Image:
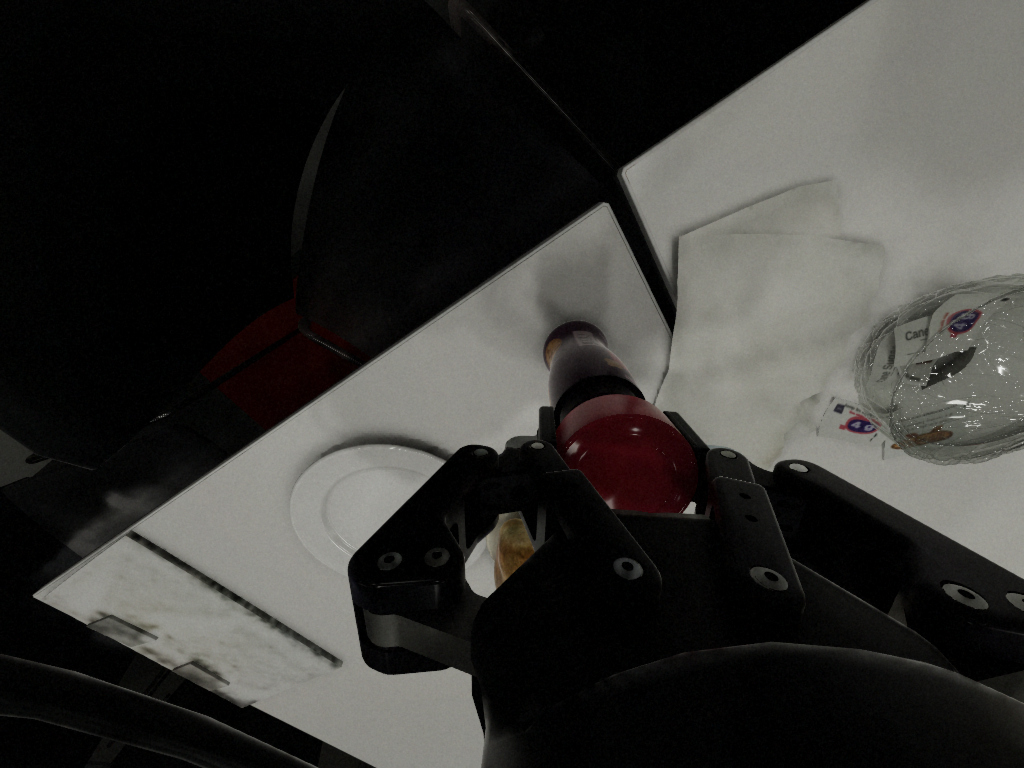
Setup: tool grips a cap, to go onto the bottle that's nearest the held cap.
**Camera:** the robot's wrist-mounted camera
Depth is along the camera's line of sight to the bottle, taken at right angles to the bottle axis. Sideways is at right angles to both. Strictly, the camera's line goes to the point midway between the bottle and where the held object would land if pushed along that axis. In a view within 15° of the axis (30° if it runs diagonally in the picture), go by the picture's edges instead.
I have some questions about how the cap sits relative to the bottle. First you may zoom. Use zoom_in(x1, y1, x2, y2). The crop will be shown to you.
zoom_in(440, 270, 720, 550)
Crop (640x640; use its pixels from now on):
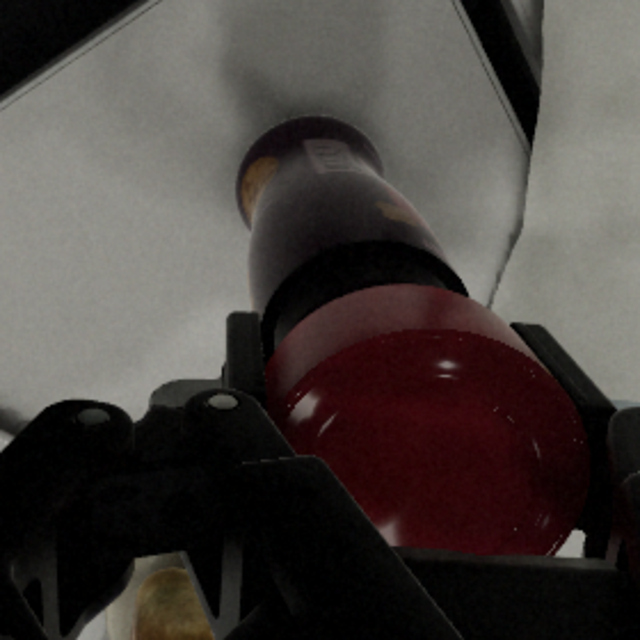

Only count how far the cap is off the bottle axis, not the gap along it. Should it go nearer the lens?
No

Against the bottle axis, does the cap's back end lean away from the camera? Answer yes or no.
No

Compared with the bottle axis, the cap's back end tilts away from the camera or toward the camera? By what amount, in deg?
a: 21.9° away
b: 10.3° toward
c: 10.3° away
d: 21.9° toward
b

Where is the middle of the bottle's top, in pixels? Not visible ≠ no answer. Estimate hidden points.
(376, 364)

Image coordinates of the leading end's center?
(396, 416)

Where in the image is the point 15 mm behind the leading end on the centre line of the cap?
(413, 460)

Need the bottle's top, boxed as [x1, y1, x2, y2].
[279, 280, 474, 440]

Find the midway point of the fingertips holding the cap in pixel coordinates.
(375, 356)

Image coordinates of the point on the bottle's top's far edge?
(403, 436)

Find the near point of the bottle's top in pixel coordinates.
(346, 285)

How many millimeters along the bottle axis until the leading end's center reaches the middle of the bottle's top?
32.9 mm

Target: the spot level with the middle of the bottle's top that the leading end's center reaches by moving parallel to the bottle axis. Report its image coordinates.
(359, 320)

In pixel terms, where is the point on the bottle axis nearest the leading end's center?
(414, 465)

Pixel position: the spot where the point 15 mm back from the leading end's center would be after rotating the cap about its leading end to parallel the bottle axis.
(417, 473)
